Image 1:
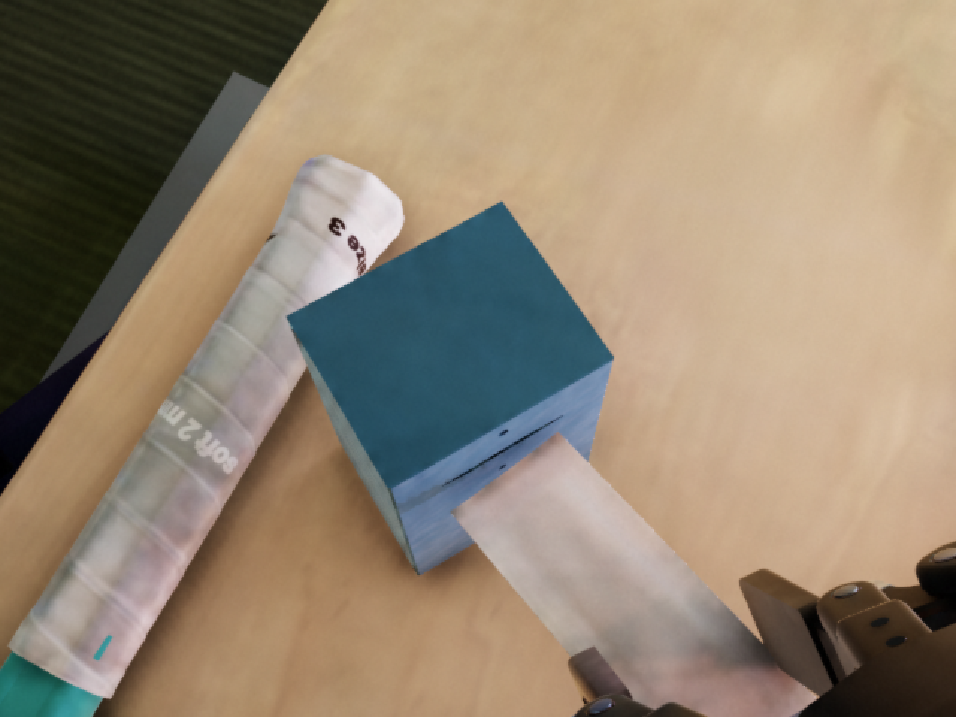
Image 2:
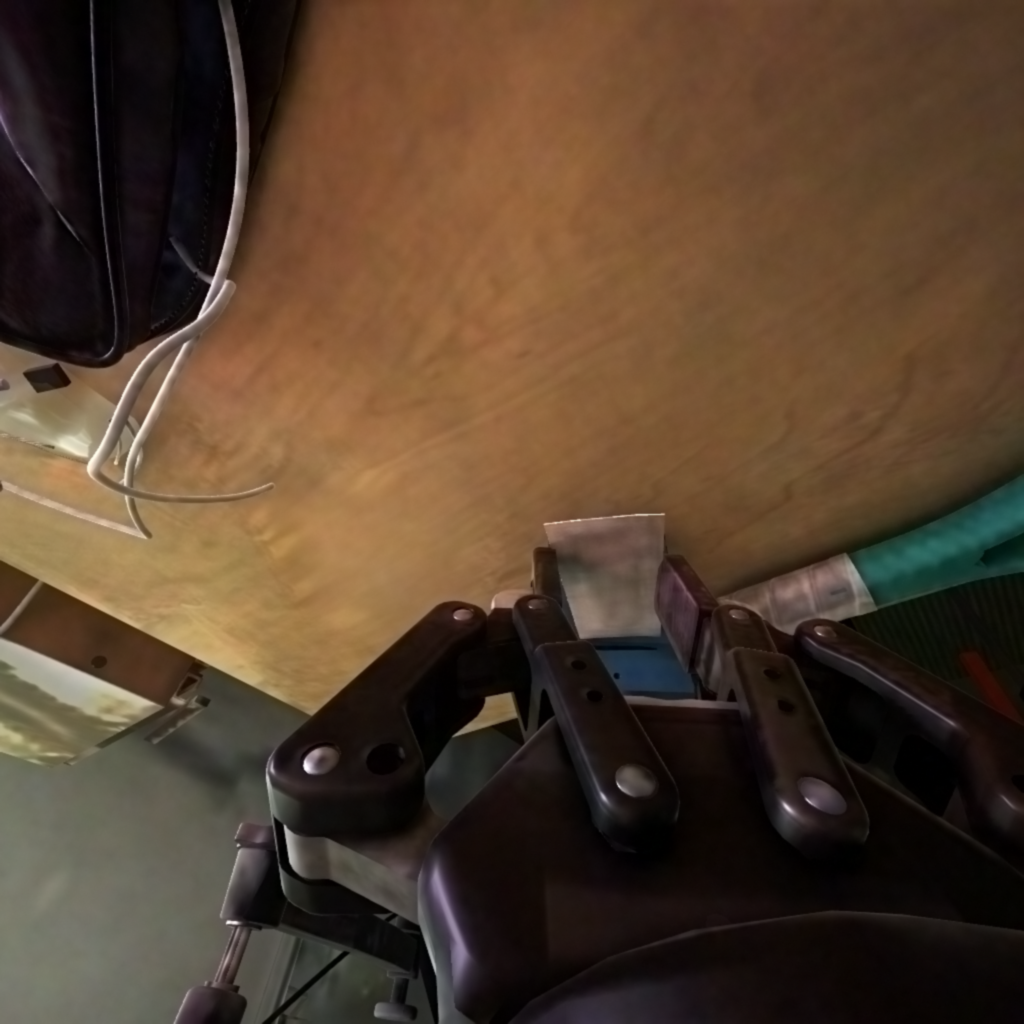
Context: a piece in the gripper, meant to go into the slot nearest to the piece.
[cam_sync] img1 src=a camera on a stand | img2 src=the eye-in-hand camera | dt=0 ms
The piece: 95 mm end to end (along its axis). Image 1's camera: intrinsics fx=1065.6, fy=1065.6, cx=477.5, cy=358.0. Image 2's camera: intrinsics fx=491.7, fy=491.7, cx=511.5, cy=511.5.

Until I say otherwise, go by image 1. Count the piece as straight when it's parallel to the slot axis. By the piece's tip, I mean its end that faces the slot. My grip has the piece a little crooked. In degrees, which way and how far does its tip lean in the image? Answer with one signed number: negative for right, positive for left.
8°

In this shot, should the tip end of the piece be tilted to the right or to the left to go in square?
It should be tilted to the right.

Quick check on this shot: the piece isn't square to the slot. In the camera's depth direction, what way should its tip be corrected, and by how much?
Toward the camera, 12°

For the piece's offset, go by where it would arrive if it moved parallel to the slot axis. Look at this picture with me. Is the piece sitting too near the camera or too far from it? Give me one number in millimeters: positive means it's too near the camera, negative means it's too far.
-2.6 mm

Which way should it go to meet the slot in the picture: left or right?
Right

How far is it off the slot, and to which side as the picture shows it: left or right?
2.5 mm to the left
